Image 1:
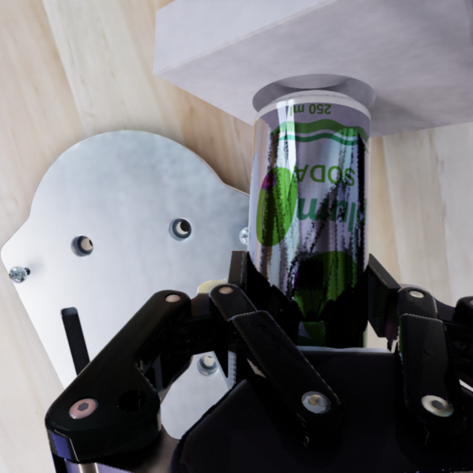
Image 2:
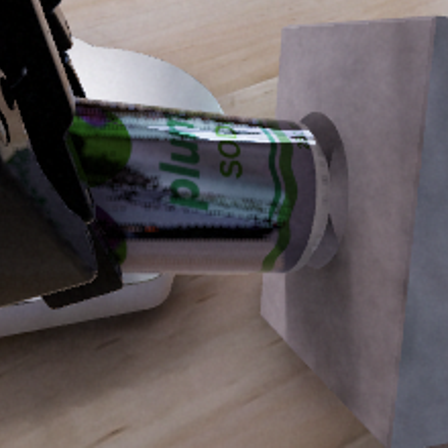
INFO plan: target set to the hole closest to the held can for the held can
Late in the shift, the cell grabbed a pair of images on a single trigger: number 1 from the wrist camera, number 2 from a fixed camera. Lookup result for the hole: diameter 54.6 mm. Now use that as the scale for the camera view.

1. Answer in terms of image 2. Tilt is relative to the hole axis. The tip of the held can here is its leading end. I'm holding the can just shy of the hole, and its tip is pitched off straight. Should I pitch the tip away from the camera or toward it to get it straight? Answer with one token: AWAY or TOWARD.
TOWARD
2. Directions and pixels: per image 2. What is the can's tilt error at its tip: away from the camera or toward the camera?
The tip is off by 3° away from the camera.
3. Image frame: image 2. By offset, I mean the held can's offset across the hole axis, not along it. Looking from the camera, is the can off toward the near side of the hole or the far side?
Far side
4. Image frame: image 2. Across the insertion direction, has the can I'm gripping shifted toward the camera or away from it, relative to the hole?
It has shifted away from the camera.
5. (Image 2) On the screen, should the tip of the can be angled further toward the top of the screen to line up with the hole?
Yes
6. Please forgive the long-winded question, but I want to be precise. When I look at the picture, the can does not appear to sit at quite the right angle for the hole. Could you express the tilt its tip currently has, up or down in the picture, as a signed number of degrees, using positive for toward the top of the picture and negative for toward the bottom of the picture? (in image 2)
-3°
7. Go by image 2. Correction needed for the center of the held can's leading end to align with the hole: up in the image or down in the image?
Up
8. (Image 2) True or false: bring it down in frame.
False
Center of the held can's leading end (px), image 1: (310, 113)
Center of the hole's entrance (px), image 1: (311, 103)
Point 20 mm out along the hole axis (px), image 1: (310, 146)
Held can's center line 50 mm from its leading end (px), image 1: (307, 219)
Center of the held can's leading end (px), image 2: (300, 197)
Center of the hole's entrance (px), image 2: (312, 189)
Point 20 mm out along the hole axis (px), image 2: (259, 189)
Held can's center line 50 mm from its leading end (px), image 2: (161, 190)
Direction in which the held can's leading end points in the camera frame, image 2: [0.89, 0.07, 0.44]
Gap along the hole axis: 3.3 mm
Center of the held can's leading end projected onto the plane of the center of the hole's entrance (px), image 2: (309, 197)
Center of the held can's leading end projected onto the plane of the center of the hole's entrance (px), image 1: (310, 106)
